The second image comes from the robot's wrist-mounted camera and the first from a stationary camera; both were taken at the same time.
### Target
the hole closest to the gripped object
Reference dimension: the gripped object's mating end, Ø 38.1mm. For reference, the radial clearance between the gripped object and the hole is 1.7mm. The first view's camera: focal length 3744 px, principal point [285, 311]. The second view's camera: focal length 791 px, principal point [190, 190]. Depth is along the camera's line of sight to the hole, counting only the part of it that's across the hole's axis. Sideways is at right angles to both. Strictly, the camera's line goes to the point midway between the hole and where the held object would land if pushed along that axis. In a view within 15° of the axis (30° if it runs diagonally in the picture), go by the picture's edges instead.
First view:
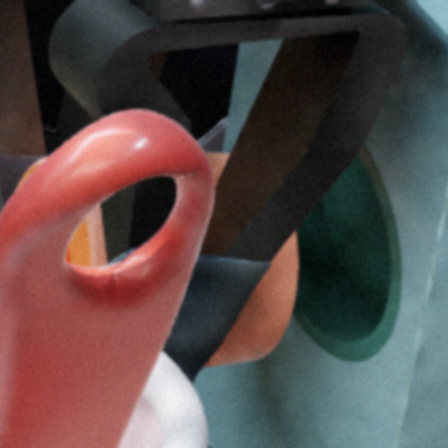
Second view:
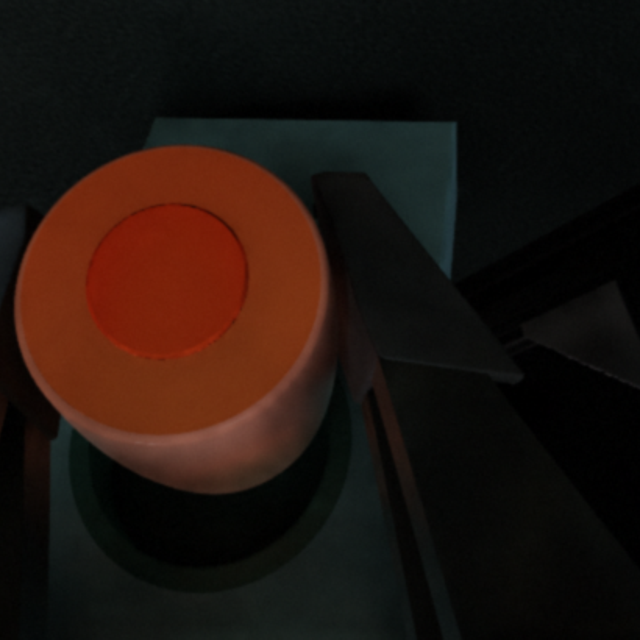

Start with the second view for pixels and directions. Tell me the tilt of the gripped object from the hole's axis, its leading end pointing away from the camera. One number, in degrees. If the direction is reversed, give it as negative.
12
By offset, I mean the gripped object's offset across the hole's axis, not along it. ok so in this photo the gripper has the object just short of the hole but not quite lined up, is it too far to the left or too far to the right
too far to the right
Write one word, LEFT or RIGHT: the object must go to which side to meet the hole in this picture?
LEFT
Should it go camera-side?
Yes.
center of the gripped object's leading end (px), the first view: [251, 258]
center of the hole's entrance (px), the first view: [326, 228]
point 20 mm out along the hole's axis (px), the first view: [229, 254]
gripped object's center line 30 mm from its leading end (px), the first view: [97, 262]
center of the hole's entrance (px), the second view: [205, 433]
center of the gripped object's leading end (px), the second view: [215, 372]
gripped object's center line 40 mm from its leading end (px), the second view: [166, 277]
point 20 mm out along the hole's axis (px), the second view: [173, 382]
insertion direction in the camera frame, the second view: [0.25, 0.61, 0.75]
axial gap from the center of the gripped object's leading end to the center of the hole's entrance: 13 mm
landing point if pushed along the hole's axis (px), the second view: [232, 405]
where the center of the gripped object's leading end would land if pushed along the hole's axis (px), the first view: [311, 242]
